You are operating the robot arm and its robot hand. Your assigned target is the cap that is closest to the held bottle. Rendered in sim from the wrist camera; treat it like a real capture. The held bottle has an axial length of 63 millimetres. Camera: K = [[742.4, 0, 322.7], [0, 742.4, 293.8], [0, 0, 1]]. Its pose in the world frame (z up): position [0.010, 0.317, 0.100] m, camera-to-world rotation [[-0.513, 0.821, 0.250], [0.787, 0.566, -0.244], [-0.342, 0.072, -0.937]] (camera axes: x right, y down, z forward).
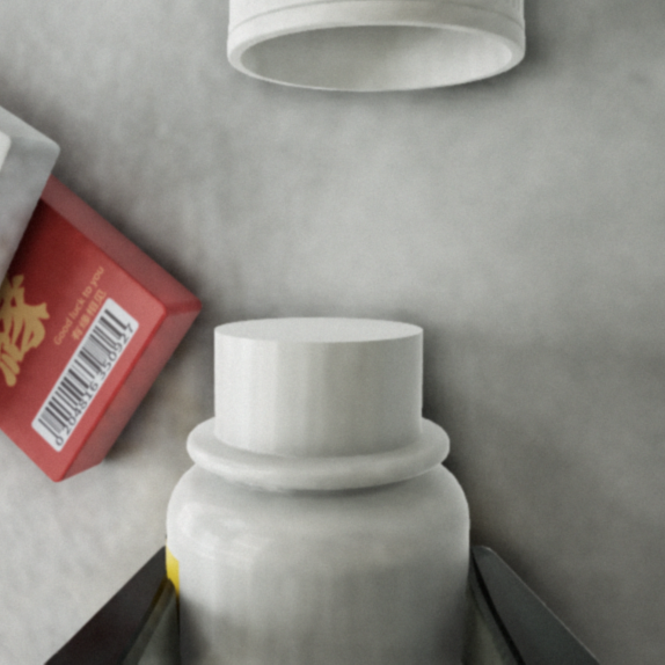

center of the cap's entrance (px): [374, 62]
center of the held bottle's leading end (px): [318, 328]
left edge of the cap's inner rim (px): [240, 63]
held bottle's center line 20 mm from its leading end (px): [318, 491]
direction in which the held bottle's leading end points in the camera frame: [0.00, -1.00, -0.07]
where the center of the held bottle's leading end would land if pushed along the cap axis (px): [319, 70]
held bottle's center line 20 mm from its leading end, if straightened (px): [318, 490]
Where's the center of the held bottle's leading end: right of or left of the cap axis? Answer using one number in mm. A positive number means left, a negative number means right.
6.2
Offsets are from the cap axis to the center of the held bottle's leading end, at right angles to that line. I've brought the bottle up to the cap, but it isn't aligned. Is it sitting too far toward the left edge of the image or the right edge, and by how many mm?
The left edge, 6.2 mm
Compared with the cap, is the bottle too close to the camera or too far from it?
Too far
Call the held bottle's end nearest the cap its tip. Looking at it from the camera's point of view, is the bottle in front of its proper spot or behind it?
behind
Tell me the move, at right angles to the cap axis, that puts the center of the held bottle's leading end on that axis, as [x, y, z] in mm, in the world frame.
[-3.9, 6.0, 1.7]
